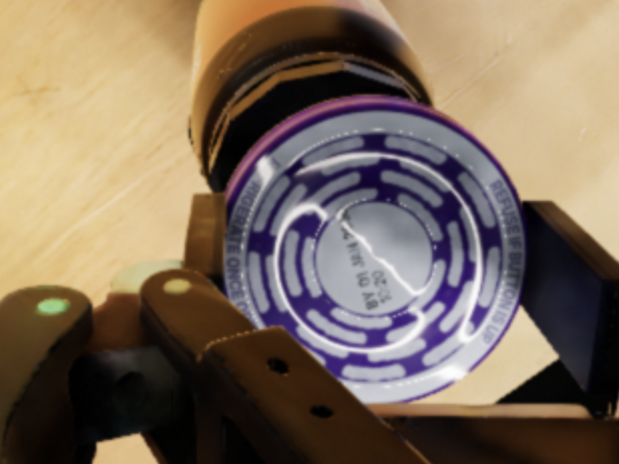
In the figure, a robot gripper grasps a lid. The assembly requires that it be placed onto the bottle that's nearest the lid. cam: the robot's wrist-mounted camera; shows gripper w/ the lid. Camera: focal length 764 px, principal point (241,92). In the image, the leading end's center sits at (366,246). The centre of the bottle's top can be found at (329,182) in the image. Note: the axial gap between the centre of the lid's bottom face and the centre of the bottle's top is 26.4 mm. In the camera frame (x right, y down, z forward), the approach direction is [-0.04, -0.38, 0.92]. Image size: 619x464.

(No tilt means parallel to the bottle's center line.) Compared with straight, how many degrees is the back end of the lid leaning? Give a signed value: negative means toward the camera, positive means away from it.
-15°

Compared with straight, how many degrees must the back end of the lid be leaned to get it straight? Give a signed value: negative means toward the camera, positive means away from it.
+15°

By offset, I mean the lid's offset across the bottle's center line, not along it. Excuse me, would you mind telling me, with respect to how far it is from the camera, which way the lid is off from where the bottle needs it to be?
Too far from the camera

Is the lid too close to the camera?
No.
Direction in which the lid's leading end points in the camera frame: [-0.02, -0.12, 0.99]
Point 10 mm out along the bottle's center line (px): (335,202)
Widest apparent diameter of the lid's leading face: 307 px
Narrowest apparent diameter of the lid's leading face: 294 px
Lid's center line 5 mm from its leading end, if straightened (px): (371,260)
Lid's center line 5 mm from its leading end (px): (371,254)
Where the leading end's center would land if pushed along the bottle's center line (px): (346,186)

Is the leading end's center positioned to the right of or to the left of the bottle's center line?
Right

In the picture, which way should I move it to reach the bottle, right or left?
left
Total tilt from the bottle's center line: 16 deg
